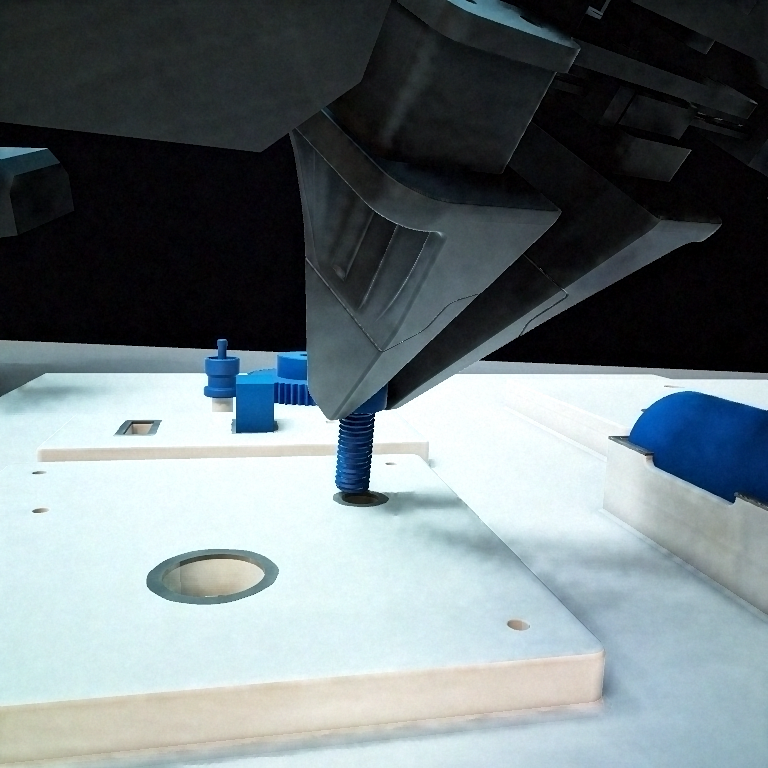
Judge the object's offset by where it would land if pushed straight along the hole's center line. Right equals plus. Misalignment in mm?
-2.0 mm
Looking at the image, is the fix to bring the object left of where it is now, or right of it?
The fix is to bring it right.
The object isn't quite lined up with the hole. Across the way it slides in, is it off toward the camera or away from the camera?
away
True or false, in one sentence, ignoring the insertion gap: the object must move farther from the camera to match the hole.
False, it must not move farther from the camera.
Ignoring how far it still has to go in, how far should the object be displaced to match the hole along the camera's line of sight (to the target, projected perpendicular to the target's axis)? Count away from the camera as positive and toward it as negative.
-3.3 mm
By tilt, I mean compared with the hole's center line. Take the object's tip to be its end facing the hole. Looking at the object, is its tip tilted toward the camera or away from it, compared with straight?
away
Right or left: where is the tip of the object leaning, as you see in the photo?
left
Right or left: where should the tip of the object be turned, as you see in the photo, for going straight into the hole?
right
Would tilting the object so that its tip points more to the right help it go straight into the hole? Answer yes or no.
yes
